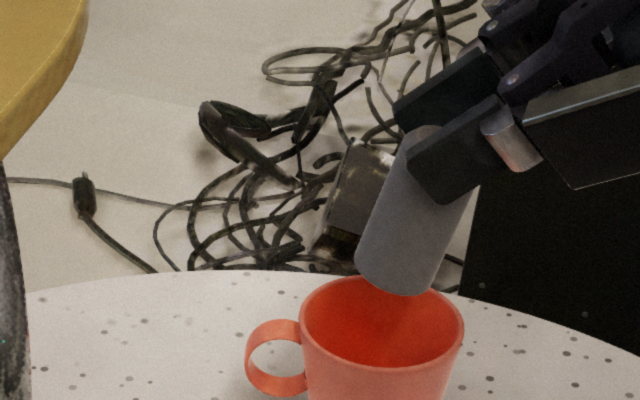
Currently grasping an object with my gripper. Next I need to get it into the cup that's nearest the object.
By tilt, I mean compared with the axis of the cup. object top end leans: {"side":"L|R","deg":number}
{"side":"R","deg":15}
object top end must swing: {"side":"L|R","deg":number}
{"side":"L","deg":15}
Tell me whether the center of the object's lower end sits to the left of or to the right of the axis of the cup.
Right
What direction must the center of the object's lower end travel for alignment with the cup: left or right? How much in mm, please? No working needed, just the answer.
Left, 1.4 mm
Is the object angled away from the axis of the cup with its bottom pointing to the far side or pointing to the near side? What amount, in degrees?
Near side, 2°
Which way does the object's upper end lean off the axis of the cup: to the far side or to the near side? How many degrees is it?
Far side, 2°
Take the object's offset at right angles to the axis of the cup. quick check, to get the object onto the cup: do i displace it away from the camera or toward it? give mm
away from the camera, 1.8 mm
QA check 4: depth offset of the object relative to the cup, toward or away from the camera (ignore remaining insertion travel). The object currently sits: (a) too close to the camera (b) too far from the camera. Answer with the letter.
a
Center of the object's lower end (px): x=390, y=274
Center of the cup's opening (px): x=381, y=320
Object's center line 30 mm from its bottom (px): x=422, y=202
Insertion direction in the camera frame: [-0.07, 0.85, 0.52]
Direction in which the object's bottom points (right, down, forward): [-0.33, 0.81, 0.48]
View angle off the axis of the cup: 55°
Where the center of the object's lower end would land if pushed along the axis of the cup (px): x=385, y=323
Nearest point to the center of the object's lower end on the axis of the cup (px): x=386, y=271
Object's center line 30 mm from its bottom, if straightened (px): x=398, y=198
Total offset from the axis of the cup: 2.3 mm
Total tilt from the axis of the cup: 15°
